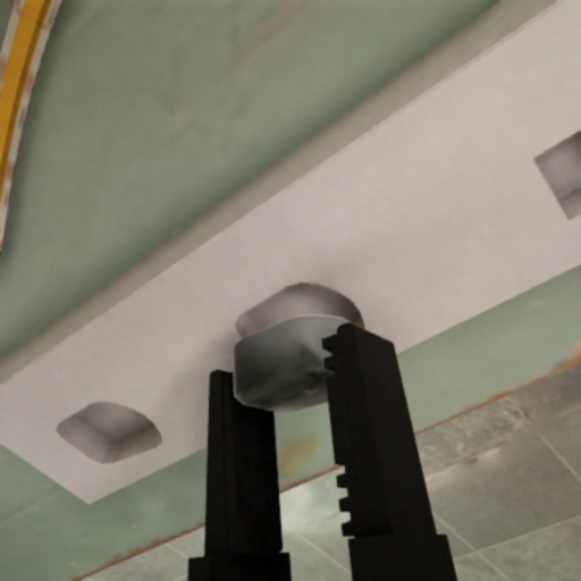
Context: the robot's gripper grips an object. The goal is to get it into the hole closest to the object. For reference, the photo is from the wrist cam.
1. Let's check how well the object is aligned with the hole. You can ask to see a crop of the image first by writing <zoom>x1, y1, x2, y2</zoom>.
<zoom>180, 240, 400, 460</zoom>
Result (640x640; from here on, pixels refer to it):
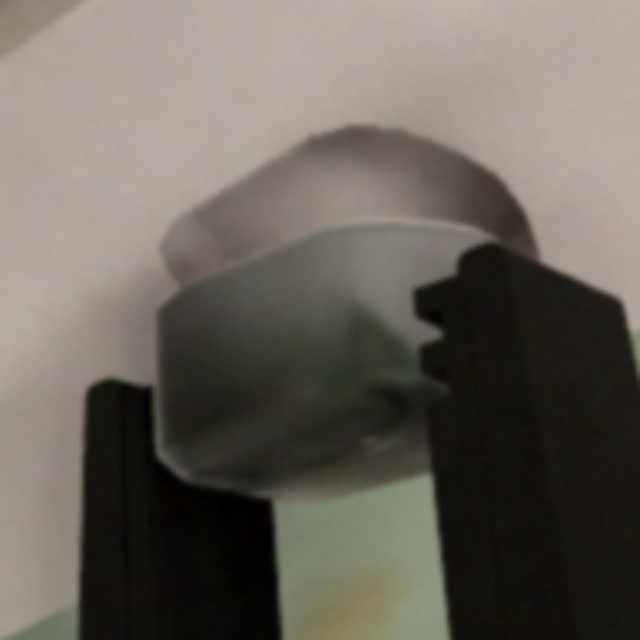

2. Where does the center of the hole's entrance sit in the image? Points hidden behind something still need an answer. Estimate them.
(356, 256)

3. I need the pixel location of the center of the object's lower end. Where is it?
(352, 272)

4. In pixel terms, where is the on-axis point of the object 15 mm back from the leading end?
(370, 462)

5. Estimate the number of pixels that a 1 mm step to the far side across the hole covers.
9.5

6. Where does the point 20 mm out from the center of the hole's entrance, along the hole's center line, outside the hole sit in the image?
(336, 431)

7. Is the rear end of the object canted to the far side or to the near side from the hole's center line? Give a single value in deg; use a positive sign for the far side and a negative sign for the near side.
28

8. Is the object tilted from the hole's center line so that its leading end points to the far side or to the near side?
near side

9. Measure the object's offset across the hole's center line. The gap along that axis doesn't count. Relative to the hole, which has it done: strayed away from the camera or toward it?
toward

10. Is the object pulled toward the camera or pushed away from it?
pulled

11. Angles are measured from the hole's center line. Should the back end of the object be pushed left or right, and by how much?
Left, 11°

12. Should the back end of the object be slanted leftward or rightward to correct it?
It should be slanted leftward.
